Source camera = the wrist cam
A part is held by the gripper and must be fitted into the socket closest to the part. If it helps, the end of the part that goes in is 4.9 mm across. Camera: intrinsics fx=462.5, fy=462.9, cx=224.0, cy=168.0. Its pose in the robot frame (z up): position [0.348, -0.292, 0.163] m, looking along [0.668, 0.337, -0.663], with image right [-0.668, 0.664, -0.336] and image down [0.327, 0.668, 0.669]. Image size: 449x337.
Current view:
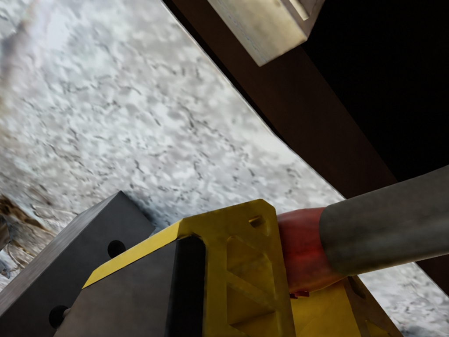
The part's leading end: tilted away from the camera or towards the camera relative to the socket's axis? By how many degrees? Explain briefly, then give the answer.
Leading end at [62, 316]
50 mm back along its center line: [116, 301]
If it were straight, that would be at [121, 301]
The difference has a component of 5.2 px towards the camera
At about 2.45 px/mm, that's 5.2 / 2.45 = 2.1 mm
Its rear end leans asin(2.1 / 50) = 2° that way, so its leading end points away from the camera
Answer: away, 2 deg
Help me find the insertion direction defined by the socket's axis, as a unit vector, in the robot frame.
[1.00, 0.00, 0.00]
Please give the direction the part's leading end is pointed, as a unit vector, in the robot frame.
[1.00, 0.03, -0.03]
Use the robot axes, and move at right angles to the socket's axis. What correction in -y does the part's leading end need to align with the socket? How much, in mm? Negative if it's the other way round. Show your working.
Move down in the image ≈ 0.2 mm, along [0.00, 0.72, 0.69]
Move away from the camera ≈ 0.1 mm, along [0.00, 0.69, -0.72]
y: 0.2 × 0.72 + 0.1 × 0.69 = 0.2 mm
Answer: -0.2
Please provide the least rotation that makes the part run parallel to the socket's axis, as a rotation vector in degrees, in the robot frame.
[0, -2, -2]
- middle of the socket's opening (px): [60, 317]
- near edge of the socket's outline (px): [48, 320]
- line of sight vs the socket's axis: 24 deg
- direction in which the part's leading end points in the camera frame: [-0.64, 0.33, 0.70]
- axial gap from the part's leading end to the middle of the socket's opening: 2.3 mm
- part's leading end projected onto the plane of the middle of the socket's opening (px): [60, 317]
